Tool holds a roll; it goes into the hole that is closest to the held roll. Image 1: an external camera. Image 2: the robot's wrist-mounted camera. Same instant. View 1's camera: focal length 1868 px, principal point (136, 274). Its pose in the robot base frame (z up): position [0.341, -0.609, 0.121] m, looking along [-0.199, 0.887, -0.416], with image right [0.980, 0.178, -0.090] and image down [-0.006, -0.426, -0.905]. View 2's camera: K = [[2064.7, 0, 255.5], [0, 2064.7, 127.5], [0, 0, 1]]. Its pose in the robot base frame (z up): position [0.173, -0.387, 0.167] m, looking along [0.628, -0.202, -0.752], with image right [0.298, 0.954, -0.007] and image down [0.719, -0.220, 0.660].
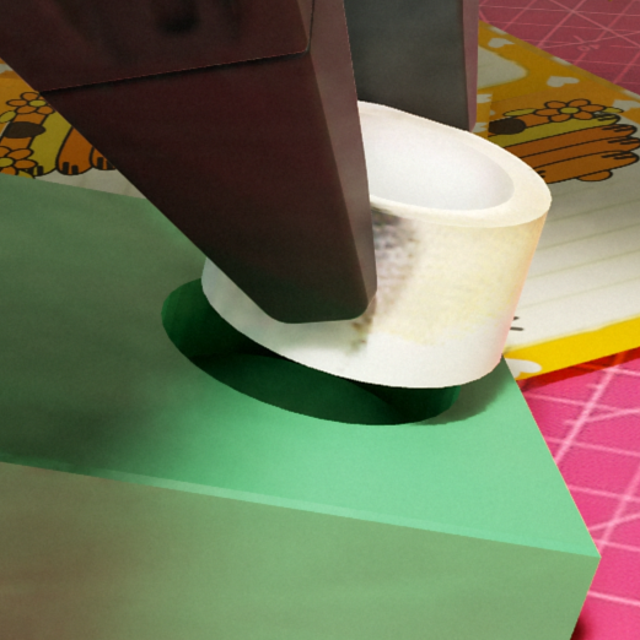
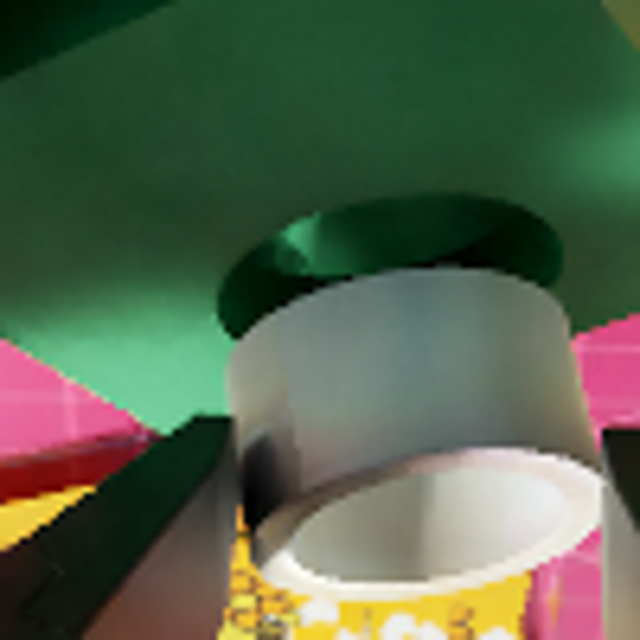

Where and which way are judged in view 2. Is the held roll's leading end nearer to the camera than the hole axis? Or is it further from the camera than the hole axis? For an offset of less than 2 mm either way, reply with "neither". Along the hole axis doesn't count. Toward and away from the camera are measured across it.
further
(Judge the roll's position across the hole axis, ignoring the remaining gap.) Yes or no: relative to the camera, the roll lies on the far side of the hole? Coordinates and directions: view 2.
Yes
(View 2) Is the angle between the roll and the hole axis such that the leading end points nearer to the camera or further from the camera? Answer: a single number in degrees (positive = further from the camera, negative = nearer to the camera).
1
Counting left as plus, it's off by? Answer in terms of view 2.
1 mm
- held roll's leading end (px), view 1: (351, 309)
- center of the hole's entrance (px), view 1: (311, 344)
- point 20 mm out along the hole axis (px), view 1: (356, 186)
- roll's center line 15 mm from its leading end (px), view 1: (385, 188)
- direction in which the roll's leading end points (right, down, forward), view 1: [-0.20, 0.89, 0.41]
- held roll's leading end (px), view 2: (396, 356)
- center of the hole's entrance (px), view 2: (390, 286)
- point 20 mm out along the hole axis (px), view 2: (424, 470)
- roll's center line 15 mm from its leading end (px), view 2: (422, 494)
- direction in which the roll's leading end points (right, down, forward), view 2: [-0.13, -0.82, 0.55]
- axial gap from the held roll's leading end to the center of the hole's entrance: 6 mm
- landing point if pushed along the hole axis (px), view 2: (386, 302)
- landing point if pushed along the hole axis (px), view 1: (337, 356)
